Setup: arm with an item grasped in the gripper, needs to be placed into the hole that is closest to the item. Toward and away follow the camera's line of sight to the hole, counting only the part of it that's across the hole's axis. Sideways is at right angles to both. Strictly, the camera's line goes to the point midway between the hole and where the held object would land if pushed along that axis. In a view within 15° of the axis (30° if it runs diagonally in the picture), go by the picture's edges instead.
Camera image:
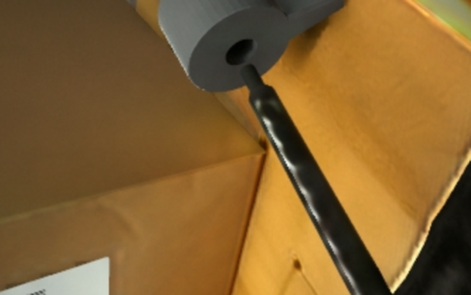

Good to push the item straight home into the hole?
No. Tilt the item's rear end 3 degrees to the right and 5 degrees away from the viewer, pivoting on its leading end. Move the item 0.2 cm to the right. Then guide it straight in.
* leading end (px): [247, 70]
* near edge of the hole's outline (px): [235, 43]
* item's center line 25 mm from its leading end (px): [275, 121]
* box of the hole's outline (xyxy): [225, 38, 257, 65]
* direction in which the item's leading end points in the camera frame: [-0.37, -0.74, 0.56]
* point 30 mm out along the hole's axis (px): [280, 112]
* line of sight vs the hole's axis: 53 degrees
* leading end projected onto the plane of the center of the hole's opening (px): [237, 55]
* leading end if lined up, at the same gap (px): [251, 67]
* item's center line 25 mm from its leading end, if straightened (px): [281, 121]
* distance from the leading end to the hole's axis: 0.2 cm
